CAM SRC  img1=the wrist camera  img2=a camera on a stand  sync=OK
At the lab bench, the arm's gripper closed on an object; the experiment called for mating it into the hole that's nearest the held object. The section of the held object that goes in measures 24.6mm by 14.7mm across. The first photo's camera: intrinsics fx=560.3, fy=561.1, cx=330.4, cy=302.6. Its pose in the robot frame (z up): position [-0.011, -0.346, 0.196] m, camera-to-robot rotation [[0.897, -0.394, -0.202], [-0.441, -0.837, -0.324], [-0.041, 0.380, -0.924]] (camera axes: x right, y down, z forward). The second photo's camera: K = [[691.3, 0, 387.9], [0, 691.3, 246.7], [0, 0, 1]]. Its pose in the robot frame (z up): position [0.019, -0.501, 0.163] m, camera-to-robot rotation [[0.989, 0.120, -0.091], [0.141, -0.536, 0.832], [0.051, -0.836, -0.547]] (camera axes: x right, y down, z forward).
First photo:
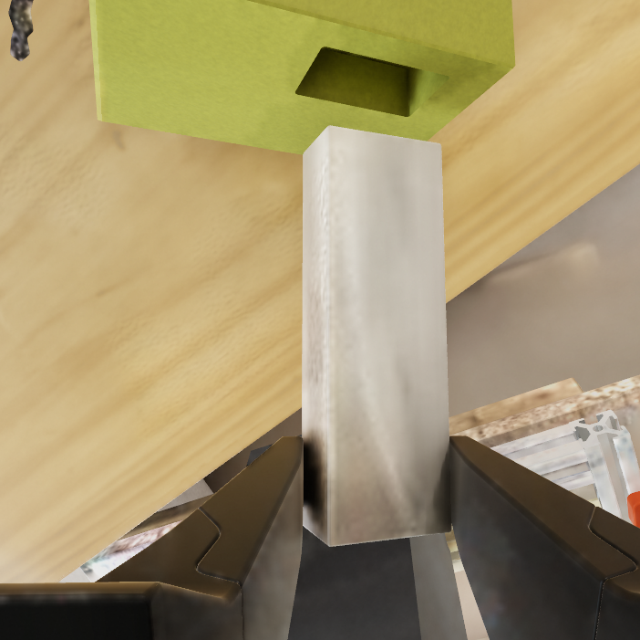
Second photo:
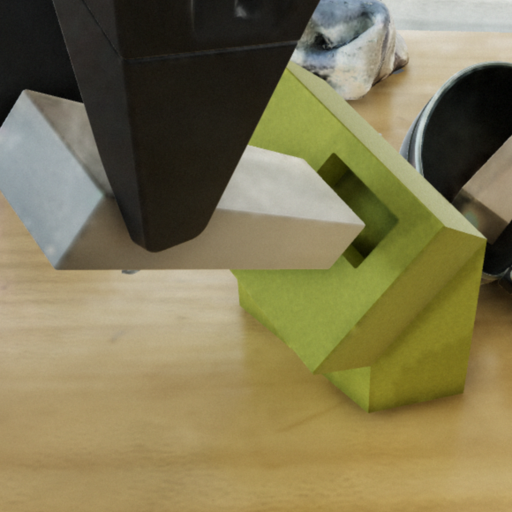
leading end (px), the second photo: (316, 213)
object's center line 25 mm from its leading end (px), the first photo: (372, 268)
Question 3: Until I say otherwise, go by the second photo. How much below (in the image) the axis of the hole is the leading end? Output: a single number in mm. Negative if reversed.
2.6
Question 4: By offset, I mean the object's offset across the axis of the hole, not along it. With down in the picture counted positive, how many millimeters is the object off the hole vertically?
2.6 mm
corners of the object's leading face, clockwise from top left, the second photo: (303, 157), (367, 225), (329, 270), (269, 202)
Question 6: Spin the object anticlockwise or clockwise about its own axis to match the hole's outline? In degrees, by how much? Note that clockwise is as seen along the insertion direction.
0.3° anticlockwise
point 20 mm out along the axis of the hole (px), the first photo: (370, 178)
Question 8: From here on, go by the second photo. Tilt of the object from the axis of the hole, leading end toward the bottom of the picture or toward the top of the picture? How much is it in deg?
3.5° up
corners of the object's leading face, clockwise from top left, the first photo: (326, 123), (442, 142), (407, 167), (302, 152)
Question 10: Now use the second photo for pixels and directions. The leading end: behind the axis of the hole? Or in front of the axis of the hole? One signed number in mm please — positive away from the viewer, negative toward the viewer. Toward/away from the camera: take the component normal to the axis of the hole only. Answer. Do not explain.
0.2
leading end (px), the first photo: (370, 147)
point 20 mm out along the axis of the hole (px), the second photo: (301, 198)
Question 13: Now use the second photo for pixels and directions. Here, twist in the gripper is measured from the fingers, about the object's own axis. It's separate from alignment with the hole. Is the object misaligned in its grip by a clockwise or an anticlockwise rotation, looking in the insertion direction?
Clockwise
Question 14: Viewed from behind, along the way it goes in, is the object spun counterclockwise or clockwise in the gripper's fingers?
clockwise
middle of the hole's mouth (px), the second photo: (344, 209)
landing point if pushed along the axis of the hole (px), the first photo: (370, 92)
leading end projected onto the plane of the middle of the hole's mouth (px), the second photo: (341, 219)
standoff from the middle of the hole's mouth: 12.2 mm
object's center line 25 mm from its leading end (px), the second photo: (251, 205)
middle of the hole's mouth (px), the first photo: (370, 85)
